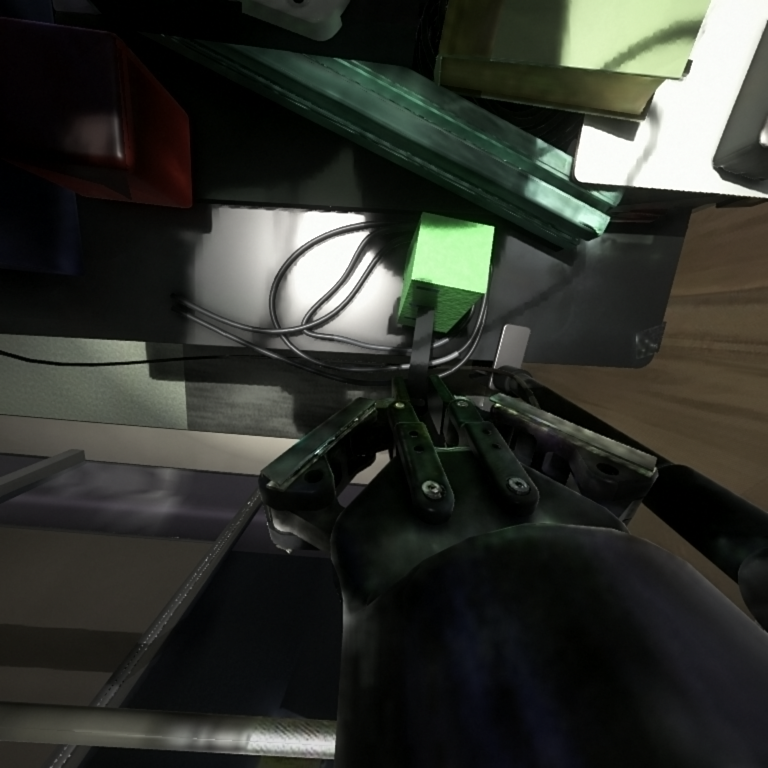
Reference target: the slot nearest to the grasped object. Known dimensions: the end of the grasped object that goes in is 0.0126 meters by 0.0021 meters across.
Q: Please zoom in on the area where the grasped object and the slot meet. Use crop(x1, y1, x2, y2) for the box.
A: crop(370, 270, 470, 370)
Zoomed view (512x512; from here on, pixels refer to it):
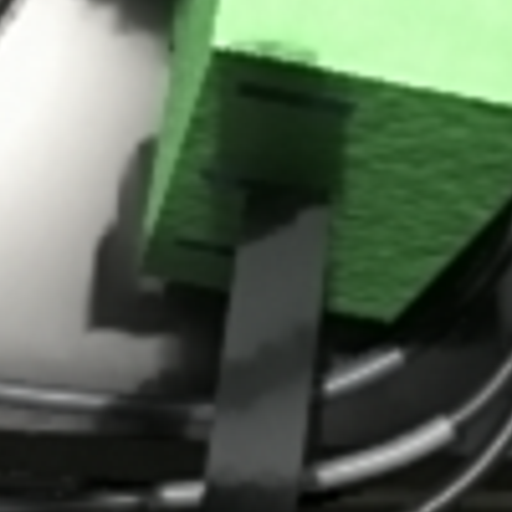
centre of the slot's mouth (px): [253, 184]
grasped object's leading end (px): [291, 186]
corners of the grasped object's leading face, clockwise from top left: [251, 179], [331, 187], [330, 192], [251, 184]
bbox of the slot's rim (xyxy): [204, 170, 302, 198]
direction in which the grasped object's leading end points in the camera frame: [0.16, -0.95, 0.26]

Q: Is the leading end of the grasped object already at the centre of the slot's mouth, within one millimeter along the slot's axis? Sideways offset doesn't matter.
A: yes
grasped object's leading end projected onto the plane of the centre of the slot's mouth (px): [291, 183]

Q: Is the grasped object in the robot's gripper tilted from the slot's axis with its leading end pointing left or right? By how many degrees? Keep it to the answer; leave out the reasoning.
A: left, 1°

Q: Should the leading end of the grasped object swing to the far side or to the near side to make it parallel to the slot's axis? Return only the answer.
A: near side

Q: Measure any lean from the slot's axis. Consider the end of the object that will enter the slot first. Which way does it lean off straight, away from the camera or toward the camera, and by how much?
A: Away from the camera, 8°
